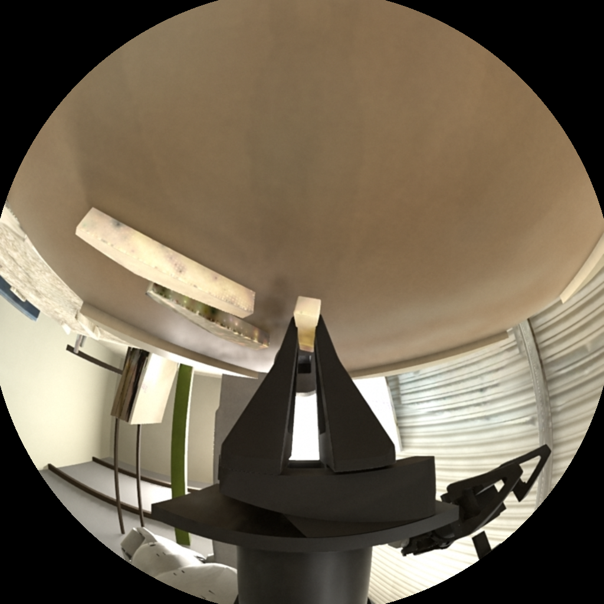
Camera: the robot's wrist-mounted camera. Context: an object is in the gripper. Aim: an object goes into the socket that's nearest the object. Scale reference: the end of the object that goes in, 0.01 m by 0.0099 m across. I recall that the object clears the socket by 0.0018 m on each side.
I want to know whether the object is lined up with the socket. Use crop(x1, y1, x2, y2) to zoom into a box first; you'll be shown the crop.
crop(260, 300, 360, 400)
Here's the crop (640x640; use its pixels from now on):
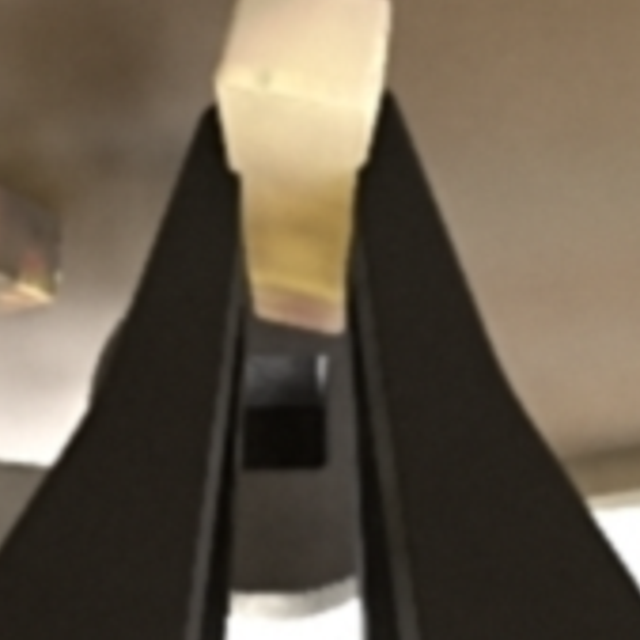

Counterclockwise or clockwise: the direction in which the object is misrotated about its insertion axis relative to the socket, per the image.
clockwise

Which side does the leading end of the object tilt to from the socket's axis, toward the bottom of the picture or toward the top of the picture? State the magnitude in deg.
Down, 3°

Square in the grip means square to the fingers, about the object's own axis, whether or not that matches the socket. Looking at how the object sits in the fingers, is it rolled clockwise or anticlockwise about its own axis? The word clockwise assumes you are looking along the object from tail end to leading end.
Clockwise

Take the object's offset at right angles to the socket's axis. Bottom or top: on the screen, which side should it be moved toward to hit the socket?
bottom

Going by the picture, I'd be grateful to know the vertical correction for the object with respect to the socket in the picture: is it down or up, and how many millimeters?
Down, 8.0 mm

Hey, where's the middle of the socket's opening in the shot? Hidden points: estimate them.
(270, 412)

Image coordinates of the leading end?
(309, 285)

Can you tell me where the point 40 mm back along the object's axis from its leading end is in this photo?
(309, 85)

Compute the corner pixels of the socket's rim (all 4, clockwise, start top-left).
(211, 355), (330, 355), (331, 471), (208, 471)

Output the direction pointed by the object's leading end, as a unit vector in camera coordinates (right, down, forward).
[0.03, 0.55, 0.84]

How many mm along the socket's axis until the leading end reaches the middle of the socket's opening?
Hard to tell from nearly end-on: roughly 9 to 26 mm. A look from the side would help.

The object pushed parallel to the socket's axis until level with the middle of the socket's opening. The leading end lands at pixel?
(307, 344)

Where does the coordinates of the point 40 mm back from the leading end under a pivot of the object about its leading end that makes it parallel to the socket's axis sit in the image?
(314, 111)

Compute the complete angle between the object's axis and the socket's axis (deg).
3°
